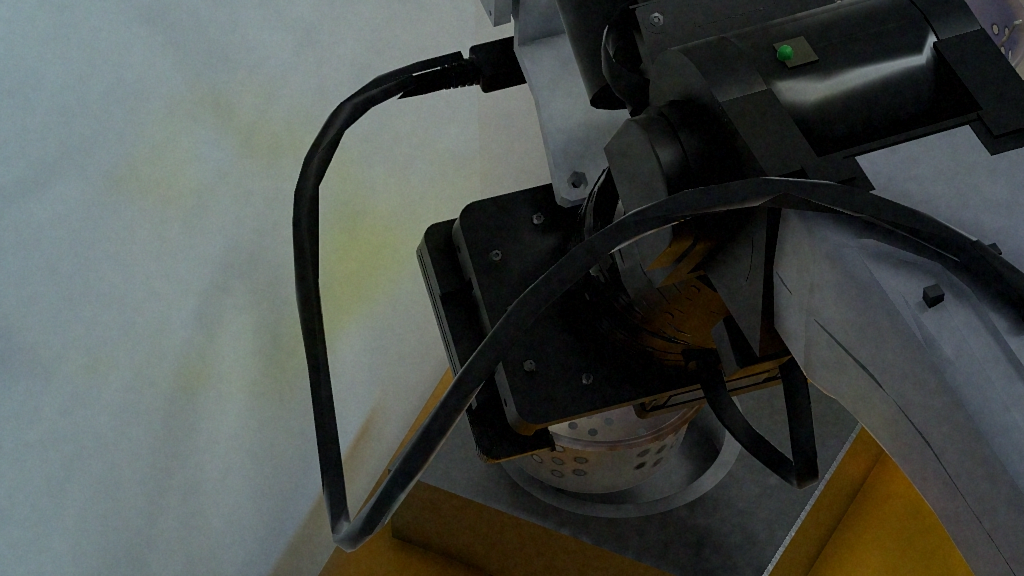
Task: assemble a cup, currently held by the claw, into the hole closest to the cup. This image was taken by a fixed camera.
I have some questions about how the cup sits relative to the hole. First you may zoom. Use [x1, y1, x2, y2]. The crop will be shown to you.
[340, 96, 820, 576]
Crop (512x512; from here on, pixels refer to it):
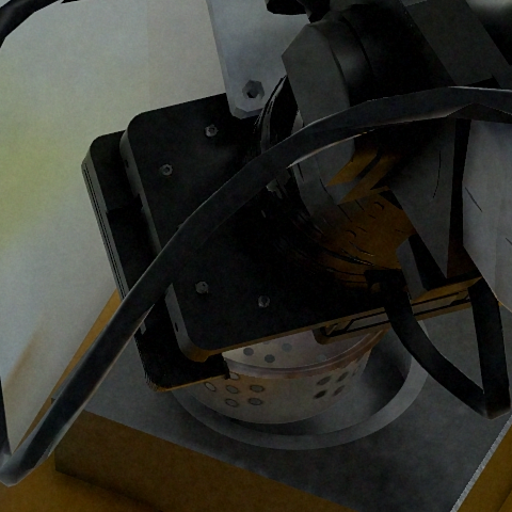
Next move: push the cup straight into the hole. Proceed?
No. Tilt the cup's rear end 4° left and 10° to the far side, pivoting on its leading end. Move the cup 8.6 mm right. Then guide it straight in.
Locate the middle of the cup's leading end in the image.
[265, 341]
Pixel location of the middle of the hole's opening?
[295, 350]
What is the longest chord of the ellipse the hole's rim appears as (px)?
233
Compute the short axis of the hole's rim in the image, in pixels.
165
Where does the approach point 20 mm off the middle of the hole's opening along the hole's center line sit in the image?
[295, 301]
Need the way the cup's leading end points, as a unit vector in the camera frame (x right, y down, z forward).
[-0.05, 0.60, 0.80]
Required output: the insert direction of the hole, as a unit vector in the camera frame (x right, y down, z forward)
[0.02, 0.73, 0.68]
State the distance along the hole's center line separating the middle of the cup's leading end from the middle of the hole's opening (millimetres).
5.2
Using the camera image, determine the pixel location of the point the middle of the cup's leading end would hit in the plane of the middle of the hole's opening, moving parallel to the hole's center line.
[265, 353]
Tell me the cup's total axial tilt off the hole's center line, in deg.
10
